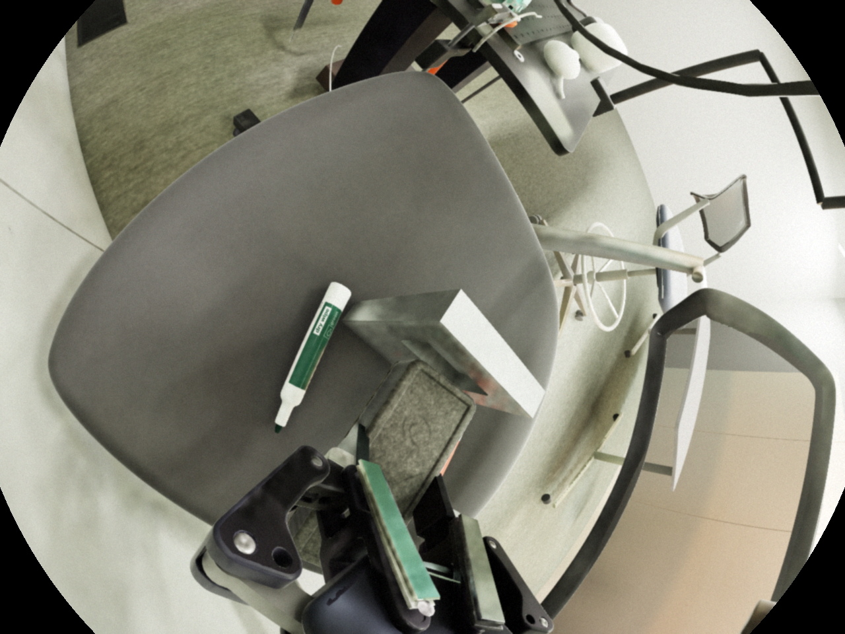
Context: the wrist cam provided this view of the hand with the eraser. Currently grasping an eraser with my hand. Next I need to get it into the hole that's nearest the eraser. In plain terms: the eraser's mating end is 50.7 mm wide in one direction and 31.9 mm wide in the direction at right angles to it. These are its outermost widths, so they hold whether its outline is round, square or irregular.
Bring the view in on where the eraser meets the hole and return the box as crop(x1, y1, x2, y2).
crop(330, 270, 550, 490)
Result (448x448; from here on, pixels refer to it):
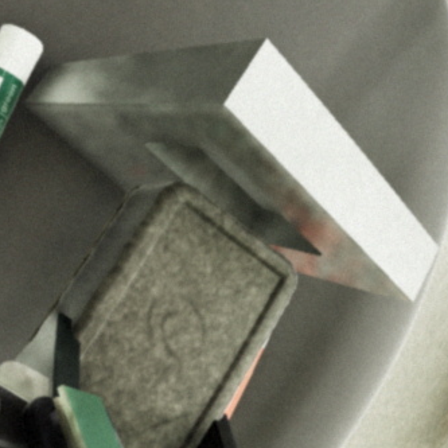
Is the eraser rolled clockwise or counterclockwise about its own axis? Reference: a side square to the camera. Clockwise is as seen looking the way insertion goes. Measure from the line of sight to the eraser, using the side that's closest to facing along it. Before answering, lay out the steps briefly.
Across its leading end, its midline runs from [162, 178] to [271, 262]
Square to the camera, that would run from [154, 184] to [284, 260]
So it's rolled about 25° clockwise
Answer: Clockwise
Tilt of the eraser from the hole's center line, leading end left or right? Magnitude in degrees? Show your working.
Leading end at [219, 222]
50 mm back along its center line: [128, 370]
If it were straight, that would be at [125, 368]
The difference has a component of 3.4 px right
At about 3.63 px/mm, that's 3.4 / 3.63 = 0.9 mm
Its tail end leans asin(0.9 / 50) = 1° that way, so its leading end points left
Answer: 1 deg left
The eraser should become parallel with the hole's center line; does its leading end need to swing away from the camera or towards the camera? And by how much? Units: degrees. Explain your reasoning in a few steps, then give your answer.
If it were straight, the eraser would be seen about 77° from end-on
It's seen about 75° from end-on
Its tail end leans 77 - 75 = 2° towards the camera, so its leading end points away from the camera
Answer: 2 deg towards
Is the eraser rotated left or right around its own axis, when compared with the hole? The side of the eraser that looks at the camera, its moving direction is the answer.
Left
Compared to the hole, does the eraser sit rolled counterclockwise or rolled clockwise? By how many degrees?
11 deg counterclockwise
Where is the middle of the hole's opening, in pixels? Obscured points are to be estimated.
[233, 200]
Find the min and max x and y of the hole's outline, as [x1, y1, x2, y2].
[139, 140, 326, 258]
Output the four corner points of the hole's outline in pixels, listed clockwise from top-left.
[139, 140], [212, 148], [326, 258], [249, 238]
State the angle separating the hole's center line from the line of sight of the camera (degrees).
74
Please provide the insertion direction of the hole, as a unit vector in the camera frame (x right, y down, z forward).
[0.53, -0.77, 0.36]
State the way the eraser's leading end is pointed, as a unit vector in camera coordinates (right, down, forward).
[0.51, -0.77, 0.39]
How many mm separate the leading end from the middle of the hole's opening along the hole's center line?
8.5 mm
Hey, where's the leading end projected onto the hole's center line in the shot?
[219, 224]
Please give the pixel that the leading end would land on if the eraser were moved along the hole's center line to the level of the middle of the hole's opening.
[234, 199]
